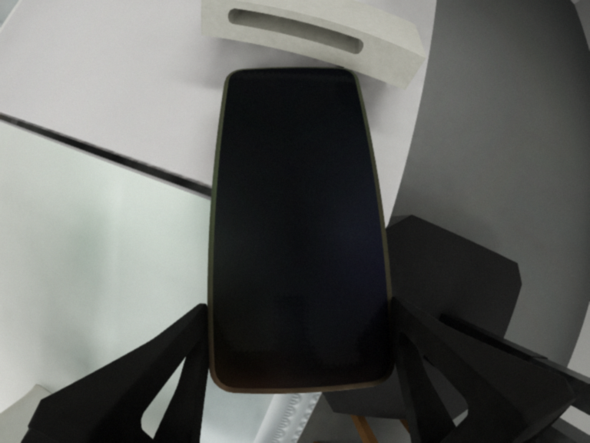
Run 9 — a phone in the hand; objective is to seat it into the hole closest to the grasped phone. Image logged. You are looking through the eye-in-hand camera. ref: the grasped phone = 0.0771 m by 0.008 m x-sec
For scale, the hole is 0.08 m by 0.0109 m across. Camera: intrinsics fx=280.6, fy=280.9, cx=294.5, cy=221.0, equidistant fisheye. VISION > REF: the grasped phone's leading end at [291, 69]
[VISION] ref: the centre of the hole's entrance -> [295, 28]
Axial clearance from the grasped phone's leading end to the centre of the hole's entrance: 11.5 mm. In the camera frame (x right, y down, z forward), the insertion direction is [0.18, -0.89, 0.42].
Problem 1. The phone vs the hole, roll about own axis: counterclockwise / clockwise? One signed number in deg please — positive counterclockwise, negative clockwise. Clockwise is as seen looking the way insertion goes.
10
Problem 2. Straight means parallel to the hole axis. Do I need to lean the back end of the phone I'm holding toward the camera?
Yes.
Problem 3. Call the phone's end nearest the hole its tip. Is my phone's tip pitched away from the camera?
No.
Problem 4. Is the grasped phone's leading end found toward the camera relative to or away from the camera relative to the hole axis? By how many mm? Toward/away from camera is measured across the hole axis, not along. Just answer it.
Away, 21.3 mm
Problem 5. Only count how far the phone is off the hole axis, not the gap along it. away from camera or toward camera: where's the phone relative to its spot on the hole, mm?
away from camera, 21.3 mm
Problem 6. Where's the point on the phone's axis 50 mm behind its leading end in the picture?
[294, 137]
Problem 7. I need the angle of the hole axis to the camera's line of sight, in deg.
27 deg
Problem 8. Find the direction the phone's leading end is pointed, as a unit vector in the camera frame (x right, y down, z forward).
[-0.03, -0.96, 0.29]
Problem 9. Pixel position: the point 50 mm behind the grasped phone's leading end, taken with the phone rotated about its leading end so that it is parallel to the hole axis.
[271, 127]
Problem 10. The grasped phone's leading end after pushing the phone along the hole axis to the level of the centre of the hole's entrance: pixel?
[295, 59]
